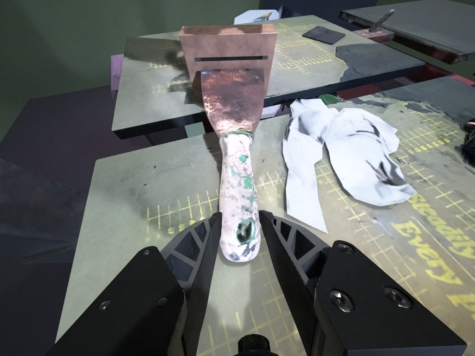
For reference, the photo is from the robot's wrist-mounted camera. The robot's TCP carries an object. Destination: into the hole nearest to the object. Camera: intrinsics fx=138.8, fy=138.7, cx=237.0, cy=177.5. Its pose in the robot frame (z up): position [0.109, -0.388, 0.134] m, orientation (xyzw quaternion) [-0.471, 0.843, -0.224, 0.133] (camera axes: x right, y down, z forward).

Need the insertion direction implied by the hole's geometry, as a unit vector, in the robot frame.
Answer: [0.88, -0.47, 0.00]

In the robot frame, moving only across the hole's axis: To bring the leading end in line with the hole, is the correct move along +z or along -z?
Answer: +z

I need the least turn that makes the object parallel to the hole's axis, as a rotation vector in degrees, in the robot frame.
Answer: [5, 10, 1]

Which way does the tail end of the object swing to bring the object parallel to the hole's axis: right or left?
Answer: Right

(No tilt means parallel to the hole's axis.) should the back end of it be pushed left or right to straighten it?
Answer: right

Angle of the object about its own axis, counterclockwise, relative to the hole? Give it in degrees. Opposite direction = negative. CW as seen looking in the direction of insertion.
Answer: 0

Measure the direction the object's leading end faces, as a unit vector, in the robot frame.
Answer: [0.86, -0.47, 0.19]

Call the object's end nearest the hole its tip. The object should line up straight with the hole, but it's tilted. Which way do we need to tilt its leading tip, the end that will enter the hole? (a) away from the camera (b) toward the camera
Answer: a

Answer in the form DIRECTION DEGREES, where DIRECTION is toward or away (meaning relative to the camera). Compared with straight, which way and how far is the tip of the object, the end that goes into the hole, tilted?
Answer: toward 11

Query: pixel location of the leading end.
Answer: [232, 68]

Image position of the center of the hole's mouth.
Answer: [231, 58]

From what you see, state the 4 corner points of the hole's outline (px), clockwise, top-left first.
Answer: [200, 57], [262, 55], [262, 59], [200, 61]

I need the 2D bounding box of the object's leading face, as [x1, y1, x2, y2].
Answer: [200, 67, 263, 69]

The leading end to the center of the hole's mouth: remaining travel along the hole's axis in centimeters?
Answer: Unclear at this size: roughly 1.70 to 4.20 cm. A closer look would help.

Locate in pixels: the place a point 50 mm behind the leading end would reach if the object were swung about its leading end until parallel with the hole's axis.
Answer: [234, 90]

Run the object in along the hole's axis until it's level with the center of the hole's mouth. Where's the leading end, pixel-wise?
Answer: [231, 61]
